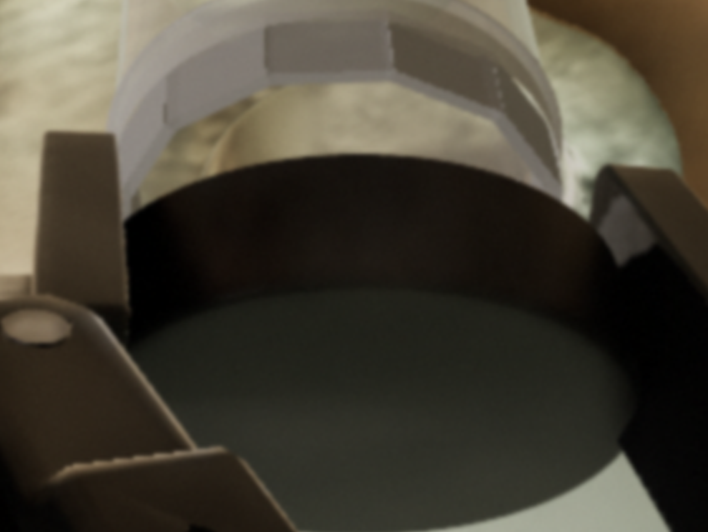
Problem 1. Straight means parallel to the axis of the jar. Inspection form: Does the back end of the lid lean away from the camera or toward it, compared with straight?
The back end leans 11° away from the camera.
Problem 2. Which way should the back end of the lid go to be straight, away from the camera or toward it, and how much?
Toward the camera, 11 degrees.
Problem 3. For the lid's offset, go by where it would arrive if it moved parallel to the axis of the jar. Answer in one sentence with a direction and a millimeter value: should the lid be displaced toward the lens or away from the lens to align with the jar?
It should be displaced 1 mm toward the lens.
